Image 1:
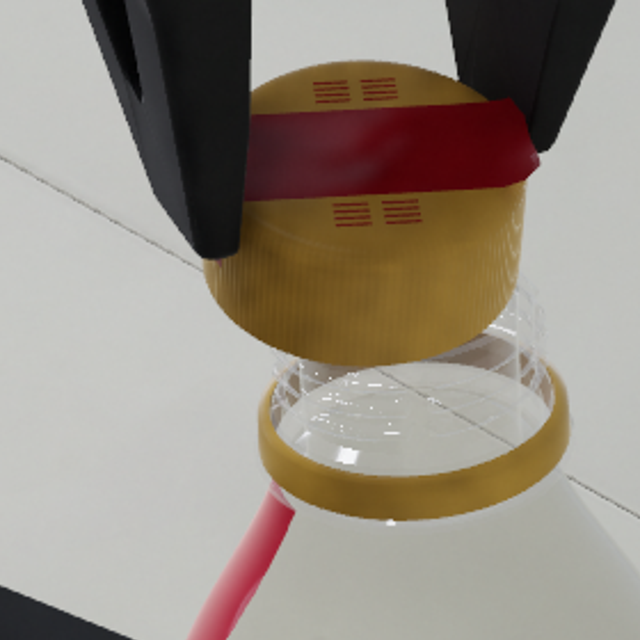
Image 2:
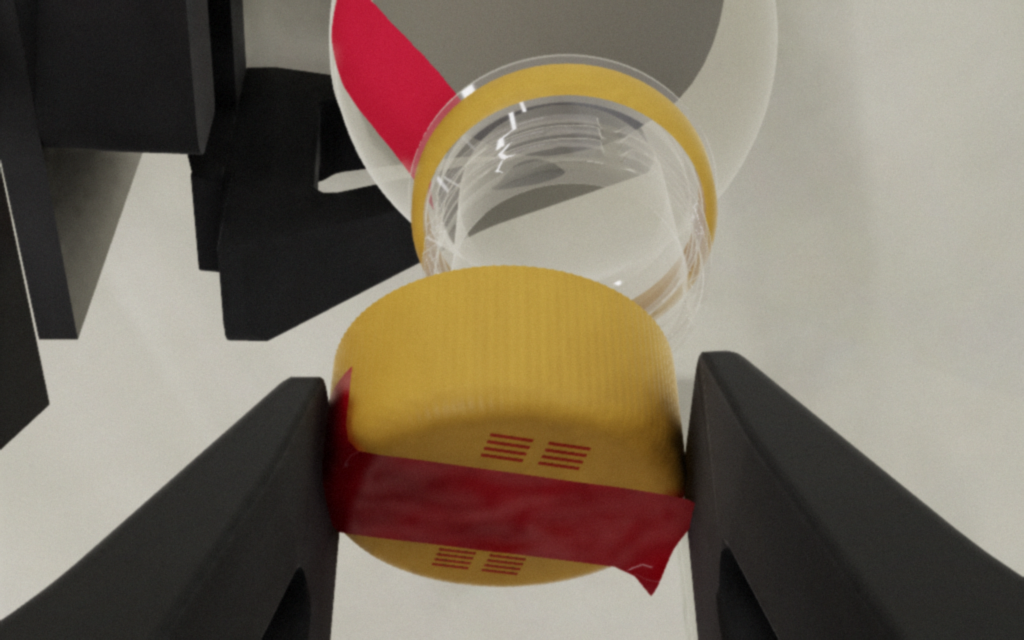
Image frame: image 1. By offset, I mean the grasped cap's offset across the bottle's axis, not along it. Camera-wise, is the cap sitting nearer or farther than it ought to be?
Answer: nearer
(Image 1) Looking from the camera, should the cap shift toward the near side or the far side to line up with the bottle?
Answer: Far side
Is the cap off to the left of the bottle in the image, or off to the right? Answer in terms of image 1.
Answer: It's off to the left.
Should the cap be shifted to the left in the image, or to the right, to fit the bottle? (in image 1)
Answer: It should be shifted to the right.
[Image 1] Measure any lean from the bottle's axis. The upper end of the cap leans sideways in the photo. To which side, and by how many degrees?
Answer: Right, 6°
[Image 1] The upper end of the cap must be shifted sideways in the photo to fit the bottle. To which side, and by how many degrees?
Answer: Left, 6°
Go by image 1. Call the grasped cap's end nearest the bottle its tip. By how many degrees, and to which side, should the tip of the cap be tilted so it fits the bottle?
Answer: 6° to the right
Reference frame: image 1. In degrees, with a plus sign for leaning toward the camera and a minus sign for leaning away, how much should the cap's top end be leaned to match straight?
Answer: -13°
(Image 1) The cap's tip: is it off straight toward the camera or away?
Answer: Away, by 13°.
